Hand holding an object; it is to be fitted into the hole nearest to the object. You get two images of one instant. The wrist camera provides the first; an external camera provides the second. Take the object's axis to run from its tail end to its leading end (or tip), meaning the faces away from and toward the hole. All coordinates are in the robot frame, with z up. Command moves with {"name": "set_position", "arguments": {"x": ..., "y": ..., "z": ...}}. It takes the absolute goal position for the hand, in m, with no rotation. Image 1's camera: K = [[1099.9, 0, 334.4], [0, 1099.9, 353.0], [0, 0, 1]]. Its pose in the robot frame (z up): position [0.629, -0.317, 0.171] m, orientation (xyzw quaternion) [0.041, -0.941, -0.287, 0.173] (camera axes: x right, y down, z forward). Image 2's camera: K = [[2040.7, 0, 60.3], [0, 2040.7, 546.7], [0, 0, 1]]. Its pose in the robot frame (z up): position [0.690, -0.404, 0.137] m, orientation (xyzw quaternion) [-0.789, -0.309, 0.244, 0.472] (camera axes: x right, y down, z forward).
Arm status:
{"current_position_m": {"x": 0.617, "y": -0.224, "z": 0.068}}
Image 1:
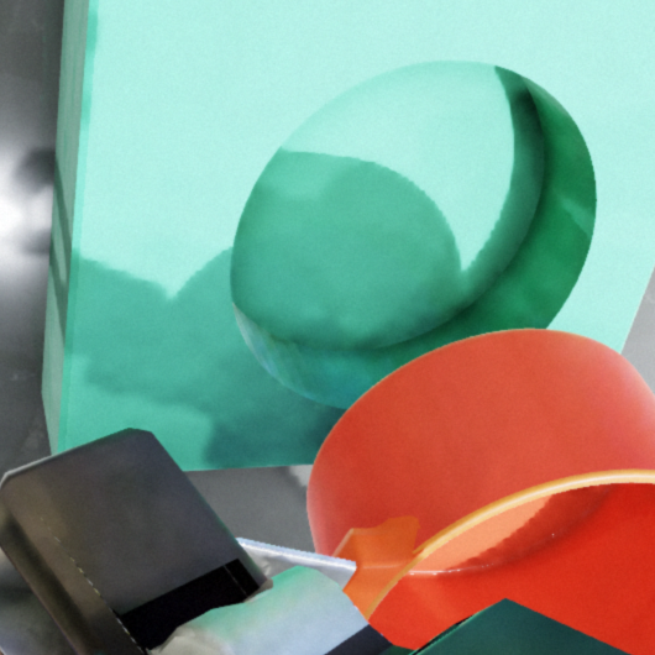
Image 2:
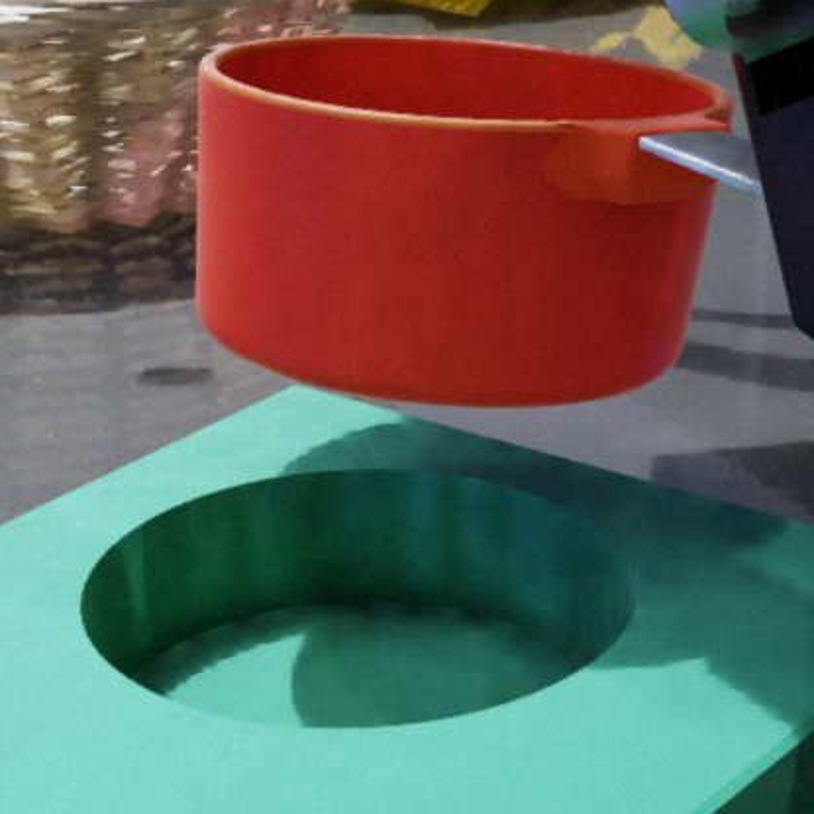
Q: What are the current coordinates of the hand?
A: {"x": 0.617, "y": -0.224, "z": 0.068}
